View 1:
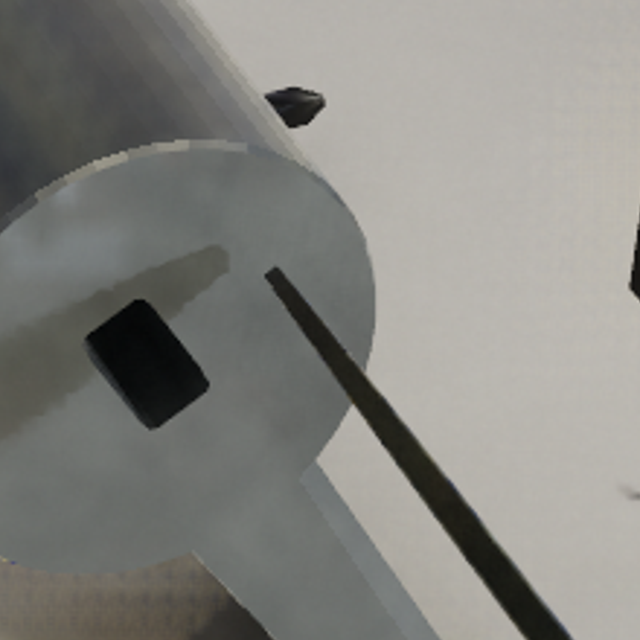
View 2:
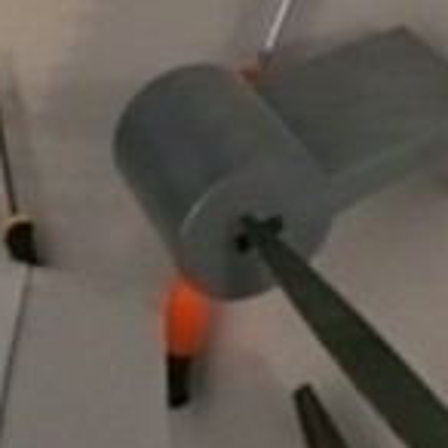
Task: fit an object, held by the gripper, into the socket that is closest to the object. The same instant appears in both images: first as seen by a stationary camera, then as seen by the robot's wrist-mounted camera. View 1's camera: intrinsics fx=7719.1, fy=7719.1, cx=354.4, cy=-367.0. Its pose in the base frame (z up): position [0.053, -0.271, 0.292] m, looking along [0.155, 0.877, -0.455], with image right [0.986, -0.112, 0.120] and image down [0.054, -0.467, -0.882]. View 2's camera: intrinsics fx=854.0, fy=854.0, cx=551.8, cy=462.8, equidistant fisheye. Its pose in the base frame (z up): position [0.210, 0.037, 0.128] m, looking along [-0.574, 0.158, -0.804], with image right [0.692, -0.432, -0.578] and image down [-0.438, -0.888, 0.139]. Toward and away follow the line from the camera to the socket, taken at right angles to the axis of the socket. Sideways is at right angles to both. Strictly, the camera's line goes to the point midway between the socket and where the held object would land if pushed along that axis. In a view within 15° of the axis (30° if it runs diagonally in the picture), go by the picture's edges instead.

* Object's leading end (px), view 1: (275, 276)
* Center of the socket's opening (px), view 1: (146, 364)
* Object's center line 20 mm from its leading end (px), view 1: (420, 469)
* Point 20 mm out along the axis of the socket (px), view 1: (276, 551)
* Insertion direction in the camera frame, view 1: [-0.40, -0.46, 0.79]
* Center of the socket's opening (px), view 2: (259, 233)
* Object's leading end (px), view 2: (243, 217)
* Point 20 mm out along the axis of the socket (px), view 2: (314, 307)
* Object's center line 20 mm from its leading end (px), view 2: (306, 291)
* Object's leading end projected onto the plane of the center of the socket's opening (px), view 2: (233, 203)
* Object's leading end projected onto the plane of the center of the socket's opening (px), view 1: (249, 241)
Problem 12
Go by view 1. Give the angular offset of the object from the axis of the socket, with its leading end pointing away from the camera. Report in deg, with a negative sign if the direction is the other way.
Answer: -3
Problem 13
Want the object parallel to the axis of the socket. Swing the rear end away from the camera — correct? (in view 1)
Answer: No
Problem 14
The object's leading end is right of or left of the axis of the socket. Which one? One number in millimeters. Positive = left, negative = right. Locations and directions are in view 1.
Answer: -9.3
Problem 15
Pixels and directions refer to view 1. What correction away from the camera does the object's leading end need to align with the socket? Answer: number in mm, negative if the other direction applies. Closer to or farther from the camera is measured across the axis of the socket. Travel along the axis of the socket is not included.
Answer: 3.1
